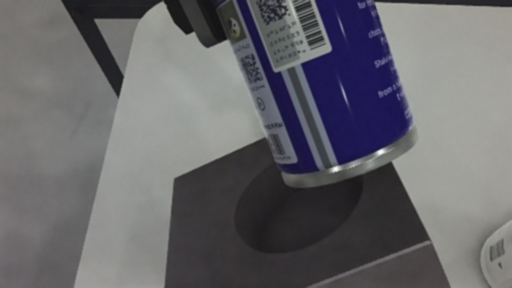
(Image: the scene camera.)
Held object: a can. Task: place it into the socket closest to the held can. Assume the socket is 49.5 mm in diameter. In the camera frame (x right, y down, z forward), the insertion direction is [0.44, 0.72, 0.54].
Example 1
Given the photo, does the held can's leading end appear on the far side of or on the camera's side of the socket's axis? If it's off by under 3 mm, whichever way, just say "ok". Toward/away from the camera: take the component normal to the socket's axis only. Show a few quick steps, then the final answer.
Leading end at [350, 158], socket at [296, 196]
Gap along the axis ≈ 13.0 mm
Pushed straight in, it lands at [363, 185]
Its miss has a component of 22.6 px towards the camera
Scale that way ≈ 1.93 px/mm
Offset = 22.6 / 1.93 = 11.7 mm
=> Camera's side
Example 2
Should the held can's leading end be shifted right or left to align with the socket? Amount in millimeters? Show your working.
Leading end at [350, 158], socket at [296, 196]
Gap along the axis ≈ 13.0 mm
Pushed straight in, it lands at [363, 185]
Its miss has a component of 63.9 px right
Scale that way ≈ 2.92 px/mm
Offset = 63.9 / 2.92 = 21.9 mm
=> Left, 21.9 mm
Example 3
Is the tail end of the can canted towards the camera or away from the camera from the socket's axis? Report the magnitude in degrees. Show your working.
If it were straight, the can would be seen about 51° from end-on
It's seen about 76° from end-on
Its tail end leans 76 - 51 = 25° away from the camera, so its leading end points towards the camera
=> Away, 25°
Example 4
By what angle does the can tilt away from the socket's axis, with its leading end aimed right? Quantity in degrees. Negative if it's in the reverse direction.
-8
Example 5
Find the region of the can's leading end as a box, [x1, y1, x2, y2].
[285, 131, 419, 188]
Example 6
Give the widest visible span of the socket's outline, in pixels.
140 px
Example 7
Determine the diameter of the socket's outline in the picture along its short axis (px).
90 px
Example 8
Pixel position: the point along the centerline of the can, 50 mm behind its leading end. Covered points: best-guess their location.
[294, 7]
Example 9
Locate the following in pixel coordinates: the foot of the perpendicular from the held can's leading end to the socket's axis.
[280, 170]
